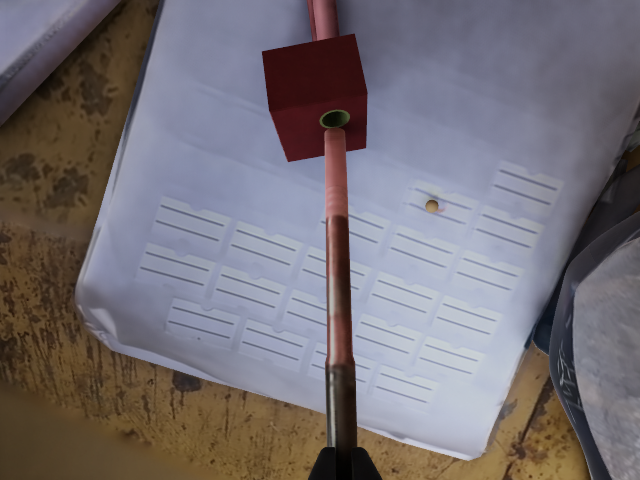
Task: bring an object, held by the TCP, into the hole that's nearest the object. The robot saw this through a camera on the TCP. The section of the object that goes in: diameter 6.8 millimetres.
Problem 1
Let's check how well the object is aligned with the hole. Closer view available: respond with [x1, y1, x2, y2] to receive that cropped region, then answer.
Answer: [260, 80, 400, 220]
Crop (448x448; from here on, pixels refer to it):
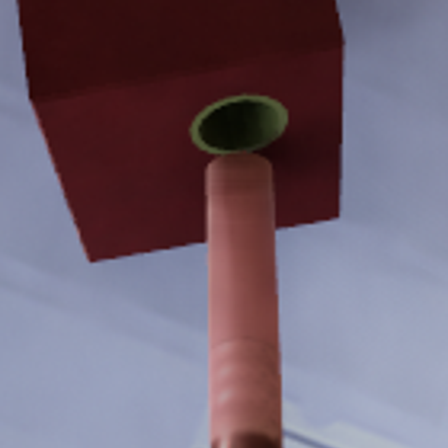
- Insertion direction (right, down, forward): [-0.14, -0.94, 0.31]
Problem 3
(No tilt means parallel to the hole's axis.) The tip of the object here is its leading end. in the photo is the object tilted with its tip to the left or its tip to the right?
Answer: right
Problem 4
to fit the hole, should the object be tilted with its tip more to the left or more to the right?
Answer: left
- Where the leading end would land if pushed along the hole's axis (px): [237, 152]
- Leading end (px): [239, 163]
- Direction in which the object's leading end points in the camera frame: [-0.01, -0.94, 0.34]
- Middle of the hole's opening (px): [239, 126]
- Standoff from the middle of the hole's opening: 1.3 mm
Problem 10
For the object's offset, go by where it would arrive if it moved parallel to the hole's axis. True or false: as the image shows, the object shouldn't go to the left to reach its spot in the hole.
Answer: True
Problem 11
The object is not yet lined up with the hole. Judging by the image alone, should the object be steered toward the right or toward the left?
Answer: Toward the right
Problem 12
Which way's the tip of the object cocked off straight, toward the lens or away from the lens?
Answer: Away
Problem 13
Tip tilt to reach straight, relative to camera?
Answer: 2° toward the camera.
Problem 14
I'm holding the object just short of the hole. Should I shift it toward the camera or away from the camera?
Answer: I should shift it toward the camera.
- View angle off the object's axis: 55°
